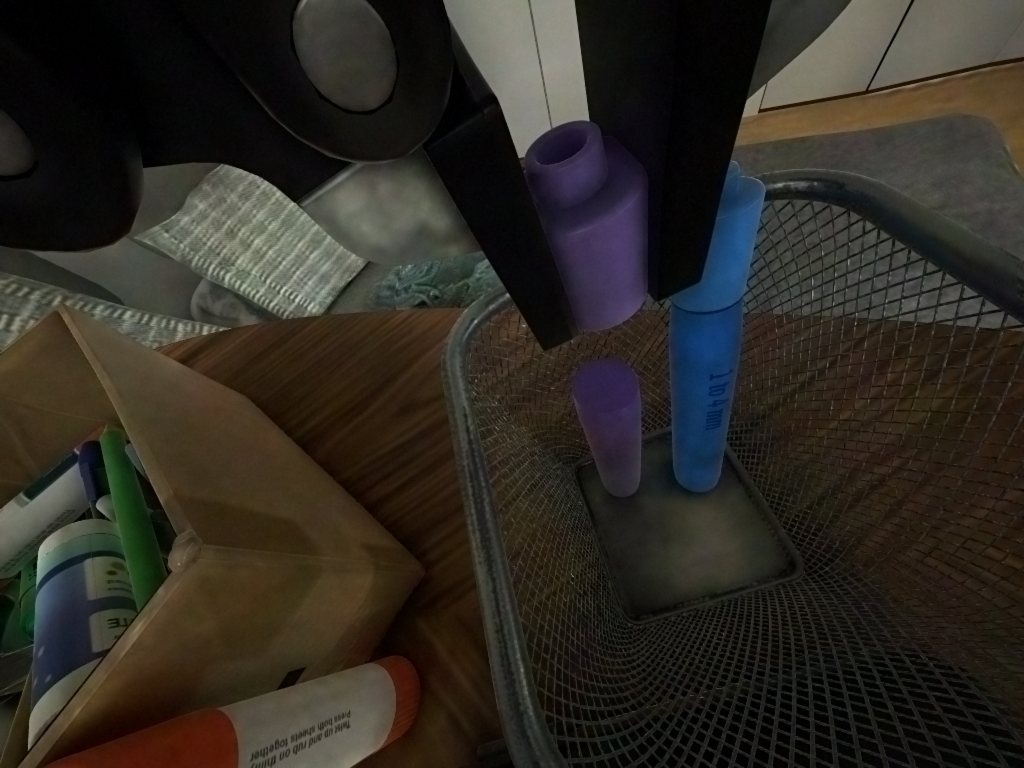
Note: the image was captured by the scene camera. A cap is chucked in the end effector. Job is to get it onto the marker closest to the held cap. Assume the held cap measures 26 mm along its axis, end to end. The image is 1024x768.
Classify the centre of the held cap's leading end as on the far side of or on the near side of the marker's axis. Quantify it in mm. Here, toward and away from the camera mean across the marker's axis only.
far side, 2.0 mm
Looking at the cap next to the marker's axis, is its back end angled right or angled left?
left
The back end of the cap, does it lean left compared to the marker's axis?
yes
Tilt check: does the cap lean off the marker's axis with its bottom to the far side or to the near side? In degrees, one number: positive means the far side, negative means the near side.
3
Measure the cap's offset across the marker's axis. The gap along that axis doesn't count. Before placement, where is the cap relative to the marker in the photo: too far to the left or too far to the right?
It's too far to the right.
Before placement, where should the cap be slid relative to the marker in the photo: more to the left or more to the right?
It should be slid more to the left.
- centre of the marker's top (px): (604, 384)
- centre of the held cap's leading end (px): (599, 295)
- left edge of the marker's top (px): (571, 388)
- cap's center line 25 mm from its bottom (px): (563, 152)
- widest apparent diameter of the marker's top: 67 px
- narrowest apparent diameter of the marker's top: 56 px
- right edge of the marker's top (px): (638, 380)
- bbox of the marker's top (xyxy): [571, 357, 638, 413]
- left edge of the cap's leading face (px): (554, 305)
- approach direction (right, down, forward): [0.29, 0.49, 0.82]
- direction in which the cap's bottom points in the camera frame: [0.37, 0.43, 0.82]
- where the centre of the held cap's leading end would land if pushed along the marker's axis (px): (607, 376)
